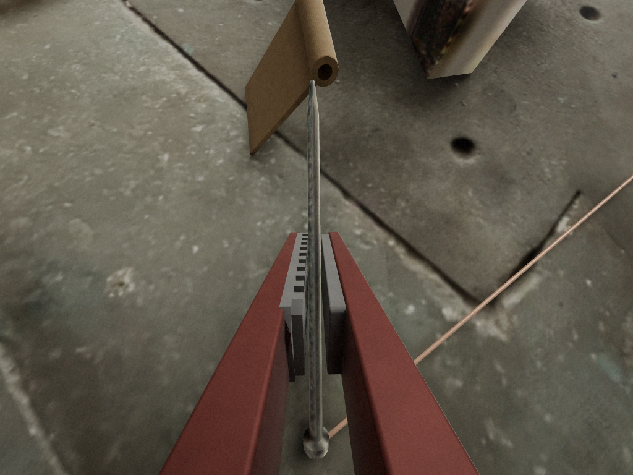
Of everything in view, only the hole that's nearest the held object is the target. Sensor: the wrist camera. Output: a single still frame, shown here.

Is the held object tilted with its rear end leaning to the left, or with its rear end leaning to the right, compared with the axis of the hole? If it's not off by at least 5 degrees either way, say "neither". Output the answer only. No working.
left
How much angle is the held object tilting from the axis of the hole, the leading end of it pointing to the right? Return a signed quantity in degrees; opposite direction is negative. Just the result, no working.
11
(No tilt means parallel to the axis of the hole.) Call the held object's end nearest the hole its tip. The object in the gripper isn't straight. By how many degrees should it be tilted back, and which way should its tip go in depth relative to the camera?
13°, tip away from the camera
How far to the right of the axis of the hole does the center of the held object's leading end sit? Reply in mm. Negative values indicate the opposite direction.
-5.9
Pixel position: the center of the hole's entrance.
(324, 72)
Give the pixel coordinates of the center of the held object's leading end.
(312, 82)
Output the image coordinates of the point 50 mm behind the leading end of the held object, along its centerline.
(313, 201)
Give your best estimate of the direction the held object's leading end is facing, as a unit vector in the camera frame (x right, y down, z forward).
[-0.01, -1.00, -0.01]
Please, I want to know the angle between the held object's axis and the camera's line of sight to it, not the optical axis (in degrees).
50 degrees
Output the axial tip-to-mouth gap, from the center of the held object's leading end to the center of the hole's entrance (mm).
4.4 mm
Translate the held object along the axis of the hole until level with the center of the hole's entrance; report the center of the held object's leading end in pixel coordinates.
(311, 74)
